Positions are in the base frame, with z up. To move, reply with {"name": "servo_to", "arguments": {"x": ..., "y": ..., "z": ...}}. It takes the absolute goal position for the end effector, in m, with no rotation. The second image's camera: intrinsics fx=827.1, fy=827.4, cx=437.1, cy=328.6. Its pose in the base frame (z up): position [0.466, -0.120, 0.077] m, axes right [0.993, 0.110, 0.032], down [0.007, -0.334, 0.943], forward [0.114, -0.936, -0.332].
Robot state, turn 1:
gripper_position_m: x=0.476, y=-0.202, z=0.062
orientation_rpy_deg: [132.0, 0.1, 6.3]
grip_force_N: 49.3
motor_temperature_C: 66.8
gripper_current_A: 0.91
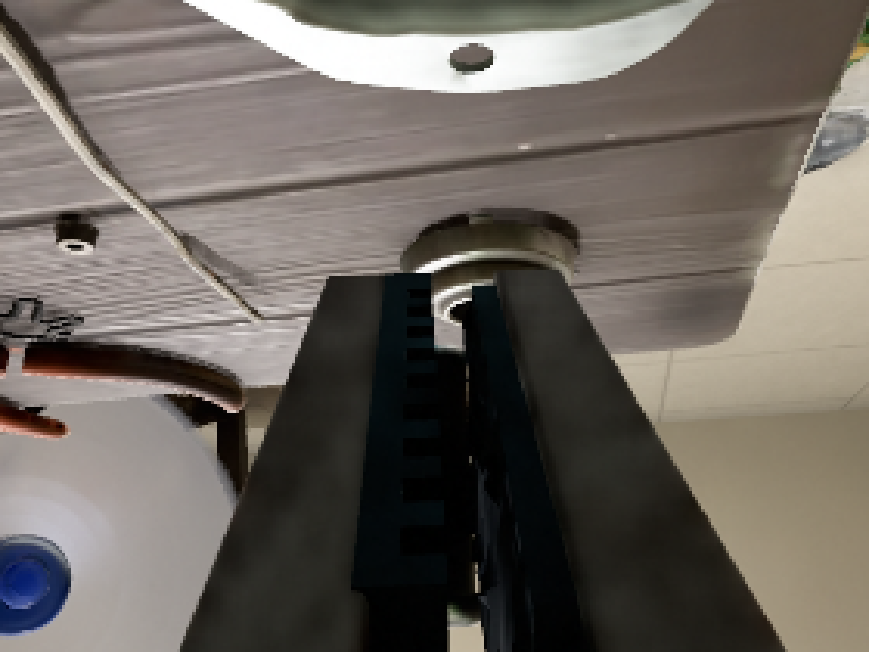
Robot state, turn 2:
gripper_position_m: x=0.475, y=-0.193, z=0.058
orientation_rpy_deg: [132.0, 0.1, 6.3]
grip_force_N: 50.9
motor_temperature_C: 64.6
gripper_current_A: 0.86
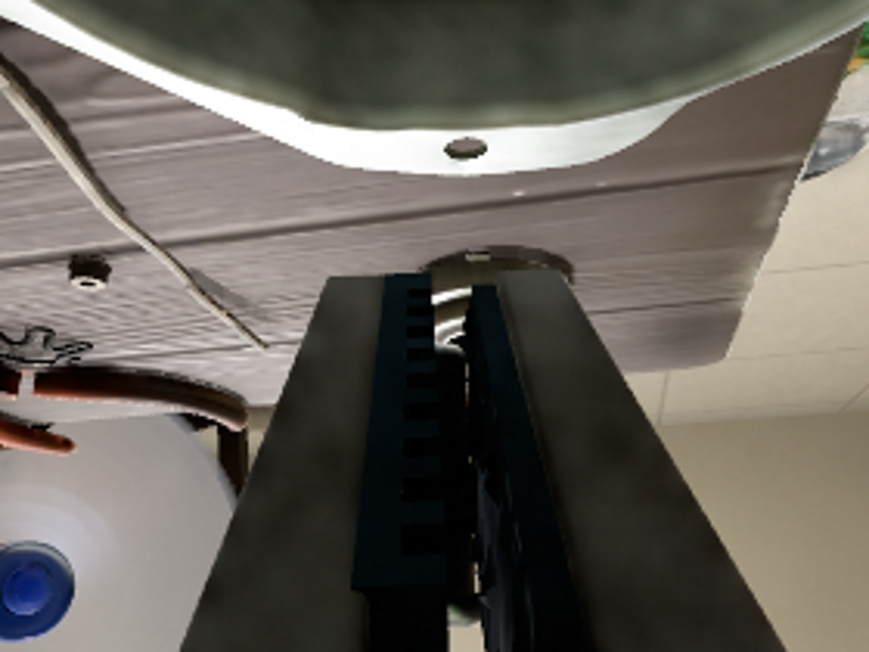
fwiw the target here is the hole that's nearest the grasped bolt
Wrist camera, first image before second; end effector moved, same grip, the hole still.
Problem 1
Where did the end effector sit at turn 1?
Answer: x=0.476, y=-0.202, z=0.062
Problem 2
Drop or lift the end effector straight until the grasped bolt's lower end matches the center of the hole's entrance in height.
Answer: {"name": "servo_to", "arguments": {"x": 0.475, "y": -0.193, "z": 0.036}}
